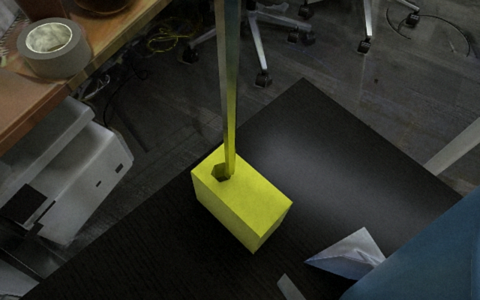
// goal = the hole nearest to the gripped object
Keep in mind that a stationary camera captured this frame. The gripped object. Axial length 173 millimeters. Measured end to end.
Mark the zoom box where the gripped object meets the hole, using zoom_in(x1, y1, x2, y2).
zoom_in(180, 120, 280, 220)
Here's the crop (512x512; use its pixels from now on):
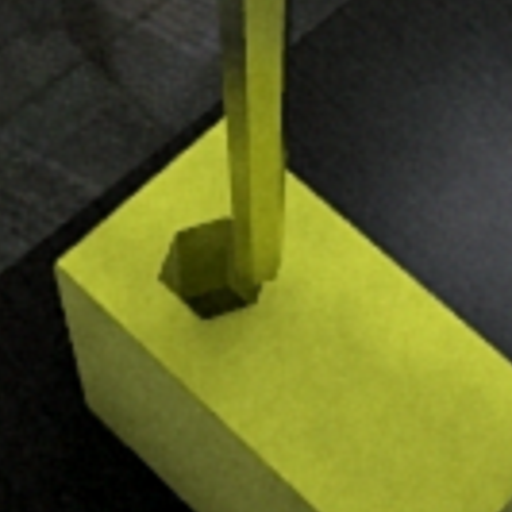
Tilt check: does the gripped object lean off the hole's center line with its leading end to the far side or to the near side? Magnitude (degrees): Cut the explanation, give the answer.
Far side, 7.3 degrees
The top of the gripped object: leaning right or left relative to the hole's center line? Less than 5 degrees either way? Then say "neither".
neither
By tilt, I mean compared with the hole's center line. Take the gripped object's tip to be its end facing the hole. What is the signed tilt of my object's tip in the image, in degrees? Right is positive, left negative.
3.1°
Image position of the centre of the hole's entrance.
(215, 267)
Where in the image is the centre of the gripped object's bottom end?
(259, 265)
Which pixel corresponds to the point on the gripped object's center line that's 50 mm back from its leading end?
(229, 33)
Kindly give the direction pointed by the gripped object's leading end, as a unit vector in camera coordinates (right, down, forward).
[0.01, 0.37, 0.93]
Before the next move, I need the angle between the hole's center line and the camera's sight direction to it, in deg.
24.7 degrees
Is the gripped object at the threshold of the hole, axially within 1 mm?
Yes
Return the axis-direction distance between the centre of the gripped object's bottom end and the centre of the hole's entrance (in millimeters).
1 mm
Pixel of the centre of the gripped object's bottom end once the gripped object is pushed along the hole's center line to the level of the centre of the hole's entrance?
(259, 268)
